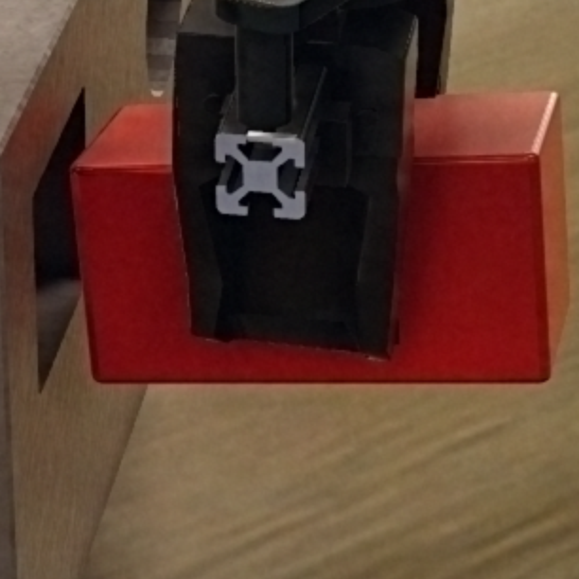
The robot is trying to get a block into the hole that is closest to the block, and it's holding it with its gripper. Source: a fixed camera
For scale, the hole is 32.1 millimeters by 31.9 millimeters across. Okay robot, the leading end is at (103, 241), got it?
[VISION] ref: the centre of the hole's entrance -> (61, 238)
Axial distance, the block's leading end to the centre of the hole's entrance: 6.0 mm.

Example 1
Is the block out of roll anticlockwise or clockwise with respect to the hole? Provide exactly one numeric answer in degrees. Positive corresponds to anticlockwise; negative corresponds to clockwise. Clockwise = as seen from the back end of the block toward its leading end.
-12
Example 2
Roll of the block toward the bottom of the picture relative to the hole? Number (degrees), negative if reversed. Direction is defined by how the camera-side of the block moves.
-12
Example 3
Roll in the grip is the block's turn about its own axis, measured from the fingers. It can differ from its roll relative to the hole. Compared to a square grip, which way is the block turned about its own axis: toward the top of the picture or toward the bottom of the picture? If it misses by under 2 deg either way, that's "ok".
up
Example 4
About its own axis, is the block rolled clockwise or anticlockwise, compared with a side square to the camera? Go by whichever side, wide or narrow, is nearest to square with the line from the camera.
anticlockwise
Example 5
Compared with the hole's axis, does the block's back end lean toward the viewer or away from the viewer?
toward
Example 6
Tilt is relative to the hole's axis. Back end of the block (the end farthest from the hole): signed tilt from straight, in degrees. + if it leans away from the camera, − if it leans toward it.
-5°
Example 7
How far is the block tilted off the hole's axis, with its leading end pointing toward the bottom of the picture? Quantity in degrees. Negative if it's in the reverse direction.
6
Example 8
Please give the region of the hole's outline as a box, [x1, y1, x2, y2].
[32, 83, 88, 398]
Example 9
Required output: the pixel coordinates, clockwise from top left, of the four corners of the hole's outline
(84, 83), (88, 276), (38, 398), (32, 196)
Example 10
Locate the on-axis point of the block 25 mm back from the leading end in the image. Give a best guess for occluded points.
(282, 238)
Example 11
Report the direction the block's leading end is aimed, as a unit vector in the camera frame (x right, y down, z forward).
[-0.95, 0.01, 0.30]
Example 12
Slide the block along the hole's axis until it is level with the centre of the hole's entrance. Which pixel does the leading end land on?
(61, 237)
